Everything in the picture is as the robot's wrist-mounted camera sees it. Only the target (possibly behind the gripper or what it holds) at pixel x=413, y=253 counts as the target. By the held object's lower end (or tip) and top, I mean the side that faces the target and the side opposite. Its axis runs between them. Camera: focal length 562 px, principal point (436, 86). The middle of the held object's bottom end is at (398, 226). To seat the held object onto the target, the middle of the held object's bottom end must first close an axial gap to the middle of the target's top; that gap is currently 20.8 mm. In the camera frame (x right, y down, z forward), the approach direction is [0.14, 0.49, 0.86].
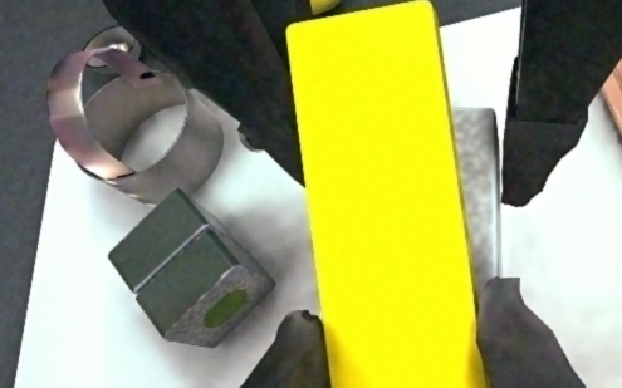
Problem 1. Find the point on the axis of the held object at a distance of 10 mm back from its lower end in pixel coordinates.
(388, 237)

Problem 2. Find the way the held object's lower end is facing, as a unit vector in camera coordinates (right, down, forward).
[0.10, 0.07, 0.99]

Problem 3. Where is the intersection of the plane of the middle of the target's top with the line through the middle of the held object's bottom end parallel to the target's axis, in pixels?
(417, 254)

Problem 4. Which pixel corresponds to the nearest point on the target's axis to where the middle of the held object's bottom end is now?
(394, 226)

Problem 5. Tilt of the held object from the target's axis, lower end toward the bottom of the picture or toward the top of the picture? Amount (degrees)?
26° up

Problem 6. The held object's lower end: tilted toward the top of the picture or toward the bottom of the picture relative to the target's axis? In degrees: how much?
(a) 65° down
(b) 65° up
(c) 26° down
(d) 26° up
d

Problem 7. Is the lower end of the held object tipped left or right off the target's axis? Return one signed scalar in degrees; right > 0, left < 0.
-1

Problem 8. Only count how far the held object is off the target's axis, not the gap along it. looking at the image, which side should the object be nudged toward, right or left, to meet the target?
left

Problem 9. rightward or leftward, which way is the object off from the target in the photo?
rightward

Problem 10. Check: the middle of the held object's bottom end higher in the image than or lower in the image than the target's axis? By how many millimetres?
0.1 mm lower

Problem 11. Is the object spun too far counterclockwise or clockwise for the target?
Counterclockwise

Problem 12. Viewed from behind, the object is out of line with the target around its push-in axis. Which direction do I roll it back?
Clockwise
